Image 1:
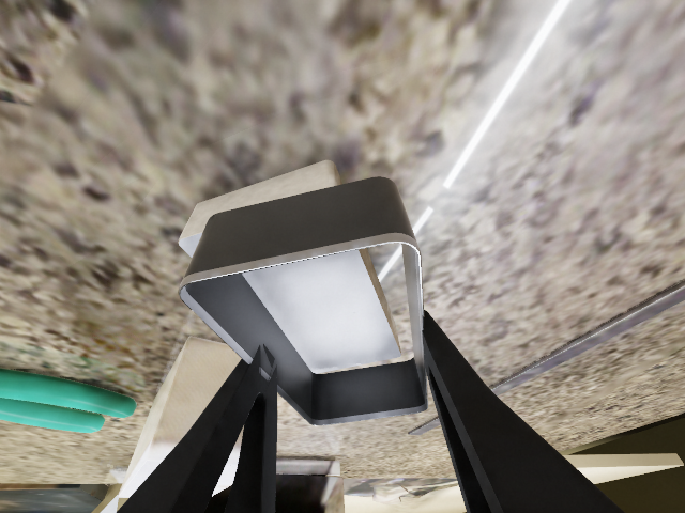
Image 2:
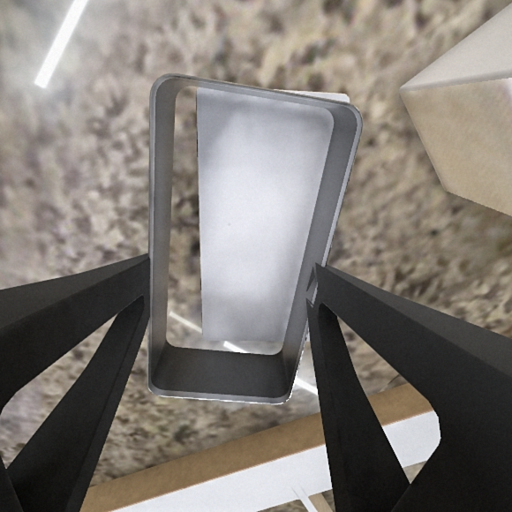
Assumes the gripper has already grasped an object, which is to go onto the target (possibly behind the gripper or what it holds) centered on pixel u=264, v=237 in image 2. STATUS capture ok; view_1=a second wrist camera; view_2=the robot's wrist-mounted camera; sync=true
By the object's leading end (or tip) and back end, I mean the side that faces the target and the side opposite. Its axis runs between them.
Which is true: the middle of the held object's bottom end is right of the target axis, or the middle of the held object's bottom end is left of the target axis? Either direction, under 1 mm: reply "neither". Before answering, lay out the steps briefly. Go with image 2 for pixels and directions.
Leading end at (238, 245), target at (264, 237)
Gap along the axis ≈ 2.5 mm
Pushed straight on, it lands at (238, 242)
Its miss has a component of 26.5 px left
Scale that way ≈ 2.62 px/mm
Offset = 26.5 / 2.62 = 10.1 mm
=> Left

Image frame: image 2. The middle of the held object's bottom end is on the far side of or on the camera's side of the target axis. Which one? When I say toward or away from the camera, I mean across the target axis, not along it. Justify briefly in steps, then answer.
Image 2: leading end at (238, 245), target at (264, 237)
Image 1: leading end at (340, 310), target at (318, 314)
Let g be the gap along the axis, d the offset away from image 2's camera, and s the offset to the right in image 2
s ≈ -10.1 mm
In image 2 it looks 1.6 mm out along the axis: 0.4 g + 0.91 d + 0.11 s = 1.6
In image 1 it looks -1.4 mm out along the axis: 0.83 g - 0.5 d + 0.25 s = -1.4
Solving: g = 2.5 mm, d = 1.9 mm
=> Far side

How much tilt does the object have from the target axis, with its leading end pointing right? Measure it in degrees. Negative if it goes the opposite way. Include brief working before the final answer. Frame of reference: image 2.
Leading end at (238, 245)
20 mm back along its center line: (236, 273)
If it were straight, that would be at (237, 273)
The difference has a component of 0.2 px left
At about 3.23 px/mm, that's 0.2 / 3.23 = 0.1 mm
Its back end leans asin(0.1 / 20) = 0° that way
=> 0

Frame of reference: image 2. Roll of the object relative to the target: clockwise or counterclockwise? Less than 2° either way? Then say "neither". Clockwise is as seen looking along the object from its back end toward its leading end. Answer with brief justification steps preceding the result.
Across its leading end, its midline runs from (167, 237) to (306, 253)
Matched to the target, that would run from (168, 243) to (307, 248)
So it's rolled about 5° clockwise
=> Clockwise

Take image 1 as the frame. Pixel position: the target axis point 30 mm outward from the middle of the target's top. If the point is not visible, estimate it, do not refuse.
(317, 392)

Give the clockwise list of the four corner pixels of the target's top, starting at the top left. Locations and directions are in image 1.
(171, 240), (336, 188), (403, 357), (308, 375)

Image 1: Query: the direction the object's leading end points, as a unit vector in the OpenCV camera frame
[-0.06, -0.70, 0.71]

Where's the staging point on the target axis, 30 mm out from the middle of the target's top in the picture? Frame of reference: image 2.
(271, 279)

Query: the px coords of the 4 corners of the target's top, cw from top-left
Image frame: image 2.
(194, 83), (353, 93), (313, 342), (200, 341)

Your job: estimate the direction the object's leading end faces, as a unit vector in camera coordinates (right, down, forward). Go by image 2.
[-0.04, -0.37, 0.93]

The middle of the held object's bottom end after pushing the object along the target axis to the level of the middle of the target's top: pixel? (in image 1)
(339, 304)
